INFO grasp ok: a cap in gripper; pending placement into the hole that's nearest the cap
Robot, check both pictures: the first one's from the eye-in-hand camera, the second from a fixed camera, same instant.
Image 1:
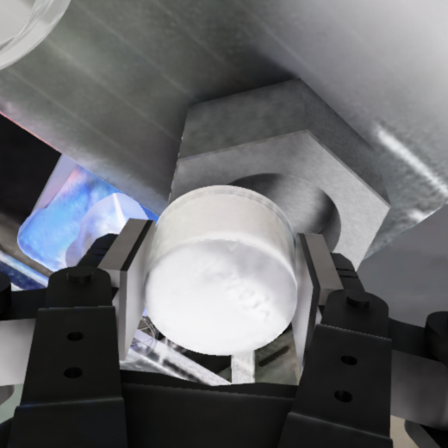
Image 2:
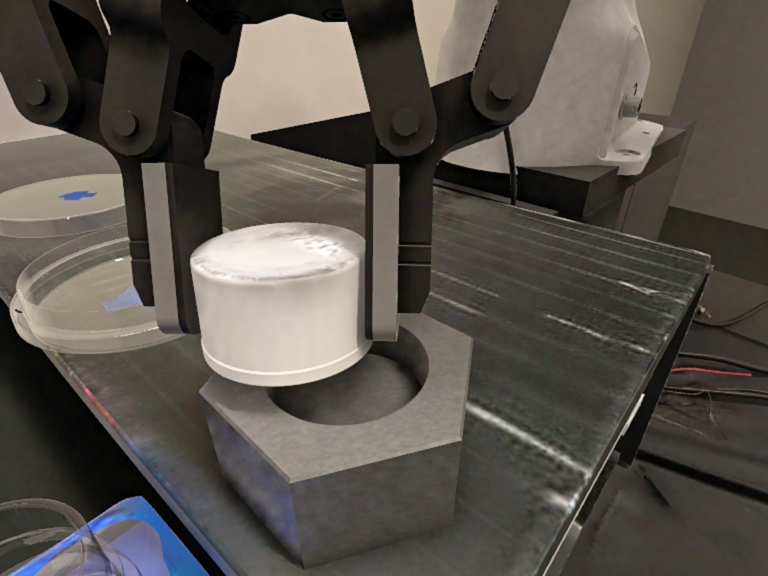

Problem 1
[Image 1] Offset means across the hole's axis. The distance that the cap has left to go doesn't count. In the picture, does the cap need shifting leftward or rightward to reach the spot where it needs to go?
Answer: It needs shifting rightward.
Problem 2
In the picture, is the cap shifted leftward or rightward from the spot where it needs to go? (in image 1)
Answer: It's shifted leftward.
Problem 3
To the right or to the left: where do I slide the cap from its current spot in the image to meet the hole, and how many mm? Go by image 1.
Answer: To the right, 13.1 mm
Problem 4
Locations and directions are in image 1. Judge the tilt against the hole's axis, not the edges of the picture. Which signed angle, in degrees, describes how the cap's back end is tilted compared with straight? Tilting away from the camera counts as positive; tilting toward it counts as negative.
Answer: -6.0°
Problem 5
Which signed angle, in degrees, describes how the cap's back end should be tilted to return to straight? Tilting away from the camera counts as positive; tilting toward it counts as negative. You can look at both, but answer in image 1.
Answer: +6.0°
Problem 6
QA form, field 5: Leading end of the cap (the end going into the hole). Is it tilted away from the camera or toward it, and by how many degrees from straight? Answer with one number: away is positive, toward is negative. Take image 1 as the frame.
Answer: 6.0°
